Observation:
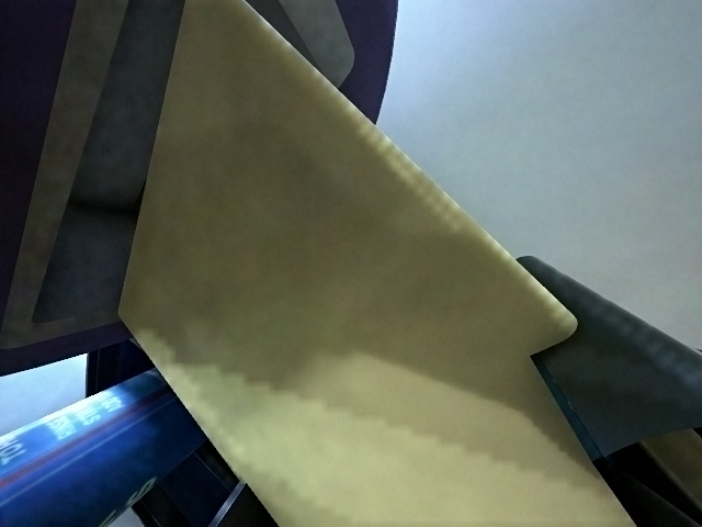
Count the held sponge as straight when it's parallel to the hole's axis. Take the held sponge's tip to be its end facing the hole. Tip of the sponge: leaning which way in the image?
Left
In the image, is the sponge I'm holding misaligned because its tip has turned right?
No
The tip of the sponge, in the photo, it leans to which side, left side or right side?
left
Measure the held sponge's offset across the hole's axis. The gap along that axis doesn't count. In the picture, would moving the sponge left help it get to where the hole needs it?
Yes
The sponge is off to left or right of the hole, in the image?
Right
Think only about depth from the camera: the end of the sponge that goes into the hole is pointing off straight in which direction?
Toward the camera
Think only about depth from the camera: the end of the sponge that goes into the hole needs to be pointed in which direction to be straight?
Away from the camera
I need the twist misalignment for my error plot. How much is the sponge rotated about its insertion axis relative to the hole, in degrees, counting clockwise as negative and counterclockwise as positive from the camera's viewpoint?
8°
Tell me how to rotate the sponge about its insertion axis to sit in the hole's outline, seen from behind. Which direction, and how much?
Clockwise, 8 degrees
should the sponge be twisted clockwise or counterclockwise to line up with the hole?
clockwise
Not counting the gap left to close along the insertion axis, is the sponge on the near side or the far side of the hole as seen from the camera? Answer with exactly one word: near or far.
far
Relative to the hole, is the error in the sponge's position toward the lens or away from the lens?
Away from the lens
